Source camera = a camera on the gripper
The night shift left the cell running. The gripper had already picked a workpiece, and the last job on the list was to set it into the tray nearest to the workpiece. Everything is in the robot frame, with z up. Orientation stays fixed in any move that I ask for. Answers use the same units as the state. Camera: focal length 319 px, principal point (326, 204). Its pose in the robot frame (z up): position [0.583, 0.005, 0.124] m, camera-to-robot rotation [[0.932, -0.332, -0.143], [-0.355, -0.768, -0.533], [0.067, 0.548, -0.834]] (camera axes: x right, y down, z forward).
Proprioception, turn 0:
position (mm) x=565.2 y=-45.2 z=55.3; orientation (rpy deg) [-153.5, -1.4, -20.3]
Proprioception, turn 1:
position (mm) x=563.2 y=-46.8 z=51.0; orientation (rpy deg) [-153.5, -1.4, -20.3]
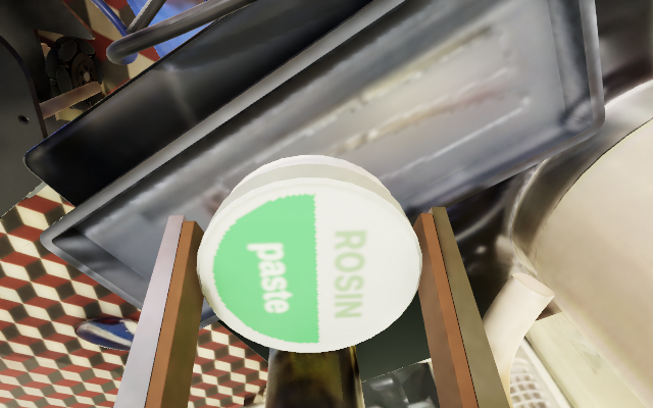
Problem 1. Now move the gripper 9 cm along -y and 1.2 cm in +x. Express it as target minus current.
x=12.0 y=-90.0 z=0.0

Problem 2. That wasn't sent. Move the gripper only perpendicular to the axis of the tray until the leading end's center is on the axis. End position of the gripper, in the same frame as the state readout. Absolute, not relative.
x=560.7 y=-53.5 z=51.0

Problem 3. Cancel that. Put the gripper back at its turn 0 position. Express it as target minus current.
x=2.0 y=1.6 z=4.3
